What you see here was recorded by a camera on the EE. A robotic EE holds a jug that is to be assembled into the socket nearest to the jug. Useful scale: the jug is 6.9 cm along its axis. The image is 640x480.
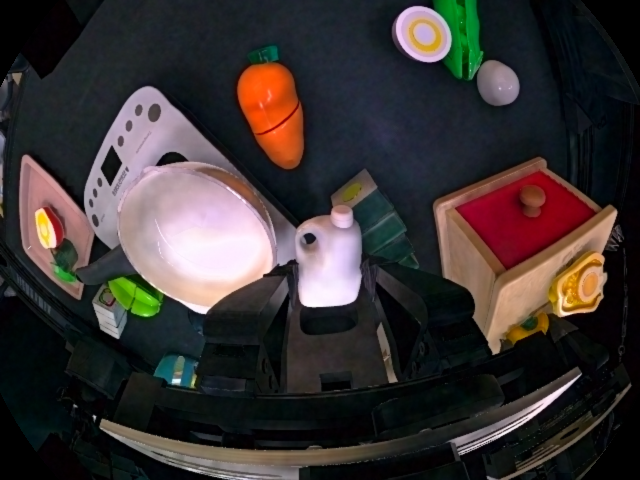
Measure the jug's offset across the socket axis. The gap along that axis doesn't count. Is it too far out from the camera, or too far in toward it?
Too far out from the camera, 6 mm.
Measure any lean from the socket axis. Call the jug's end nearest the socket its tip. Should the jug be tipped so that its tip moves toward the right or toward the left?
Its tip should move toward the right.
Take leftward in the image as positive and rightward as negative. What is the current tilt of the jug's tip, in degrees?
4°
